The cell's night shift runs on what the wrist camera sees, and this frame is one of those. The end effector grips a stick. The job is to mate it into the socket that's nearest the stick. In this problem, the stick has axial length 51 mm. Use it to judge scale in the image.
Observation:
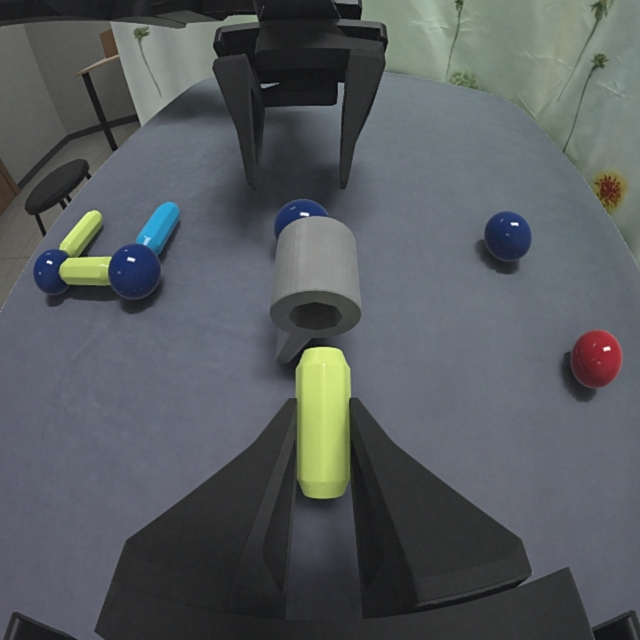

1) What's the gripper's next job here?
Tilt the stick's back end 11.9° towards the camera, pivoting on its leading end. Shift the stick 3 mm left and 4 mm towards the camera. Then push it straight in.
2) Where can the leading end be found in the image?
[322, 351]
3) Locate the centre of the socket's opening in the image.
[315, 317]
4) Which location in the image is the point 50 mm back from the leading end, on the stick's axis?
[323, 490]
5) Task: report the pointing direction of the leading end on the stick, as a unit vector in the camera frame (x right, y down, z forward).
[-0.01, -0.95, 0.32]
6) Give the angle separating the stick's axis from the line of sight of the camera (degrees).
76.9°
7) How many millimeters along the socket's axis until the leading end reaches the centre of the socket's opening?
12 mm
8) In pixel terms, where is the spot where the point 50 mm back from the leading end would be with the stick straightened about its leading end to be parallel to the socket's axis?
[322, 494]
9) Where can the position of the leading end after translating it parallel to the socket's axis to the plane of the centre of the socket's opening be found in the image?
[322, 322]
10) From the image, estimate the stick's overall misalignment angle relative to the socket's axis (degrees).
11.9°
